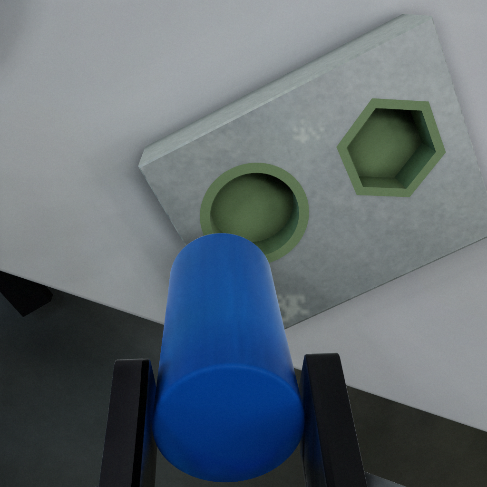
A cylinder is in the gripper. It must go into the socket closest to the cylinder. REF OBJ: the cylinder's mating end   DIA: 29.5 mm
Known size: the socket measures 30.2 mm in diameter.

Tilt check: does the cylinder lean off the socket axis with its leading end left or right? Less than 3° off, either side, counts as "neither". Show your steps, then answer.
Leading end at (220, 278)
50 mm back along its center line: (225, 393)
If it were straight, that would be at (229, 390)
The difference has a component of 4.1 px left
At about 4.81 px/mm, that's 4.1 / 4.81 = 0.9 mm
Its rear end leans asin(0.9 / 50) = 1° that way, so its leading end points right
Final answer: neither
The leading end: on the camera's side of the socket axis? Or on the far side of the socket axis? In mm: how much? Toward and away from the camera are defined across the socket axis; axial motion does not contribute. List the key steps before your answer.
Leading end at (220, 278), socket at (254, 216)
Gap along the axis ≈ 29.9 mm
Pushed straight in, it lands at (217, 237)
Its miss has a component of 15.6 px away from the camera
Scale that way ≈ 2.73 px/mm
Offset = 15.6 / 2.73 = 5.7 mm
Final answer: far side, 5.7 mm
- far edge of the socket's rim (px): (260, 256)
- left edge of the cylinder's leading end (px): (170, 286)
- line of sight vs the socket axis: 22°
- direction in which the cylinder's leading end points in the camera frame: [-0.06, -0.42, 0.91]
